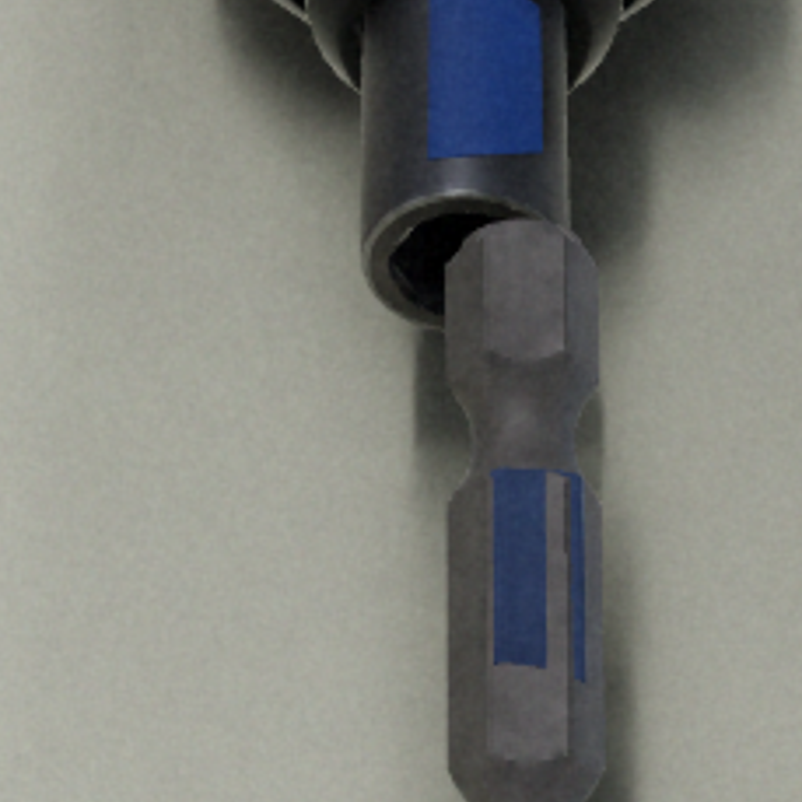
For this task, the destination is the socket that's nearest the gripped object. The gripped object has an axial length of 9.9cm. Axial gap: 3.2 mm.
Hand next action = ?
Swing the gripped object's back end 12° toward the viewer, pivoting on its leading end. Move the gripped object 3 mm to the left and 5 mm away from the viewer. Then push it straight in.
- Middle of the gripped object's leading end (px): [522, 246]
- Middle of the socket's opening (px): [465, 266]
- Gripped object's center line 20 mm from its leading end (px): [525, 658]
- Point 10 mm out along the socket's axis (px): [465, 436]
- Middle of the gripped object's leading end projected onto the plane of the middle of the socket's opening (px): [521, 192]
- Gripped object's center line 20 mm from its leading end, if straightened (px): [526, 615]
